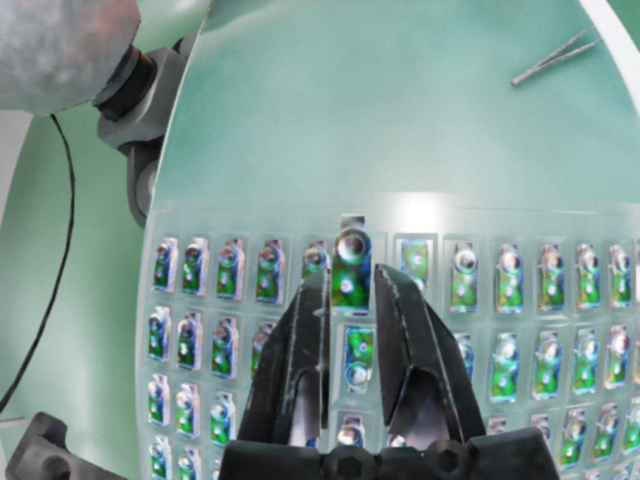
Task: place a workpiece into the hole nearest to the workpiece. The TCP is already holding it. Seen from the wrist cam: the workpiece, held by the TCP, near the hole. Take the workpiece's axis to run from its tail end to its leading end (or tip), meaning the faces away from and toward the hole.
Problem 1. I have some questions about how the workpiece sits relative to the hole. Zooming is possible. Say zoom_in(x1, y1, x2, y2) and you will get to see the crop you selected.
zoom_in(290, 180, 450, 340)
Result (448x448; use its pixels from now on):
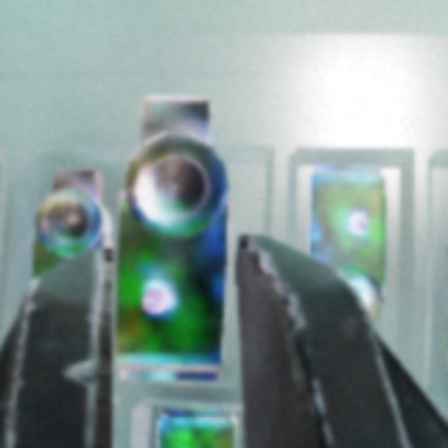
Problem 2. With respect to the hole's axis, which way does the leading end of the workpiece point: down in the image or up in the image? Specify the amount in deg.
Up, 18 deg
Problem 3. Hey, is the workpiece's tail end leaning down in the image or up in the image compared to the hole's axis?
Down
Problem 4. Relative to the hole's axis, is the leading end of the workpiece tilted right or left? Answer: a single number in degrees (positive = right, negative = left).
-11
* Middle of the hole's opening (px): [206, 264]
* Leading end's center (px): [170, 231]
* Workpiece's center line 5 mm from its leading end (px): [173, 238]
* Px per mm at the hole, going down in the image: 6.0
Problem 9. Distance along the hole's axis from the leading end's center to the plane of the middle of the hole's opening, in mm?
Can't tell exactly when looking along the axis: probably 36 to 52 mm. A side view would help.
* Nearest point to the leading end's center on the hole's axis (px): [172, 232]
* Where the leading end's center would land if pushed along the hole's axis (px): [204, 263]
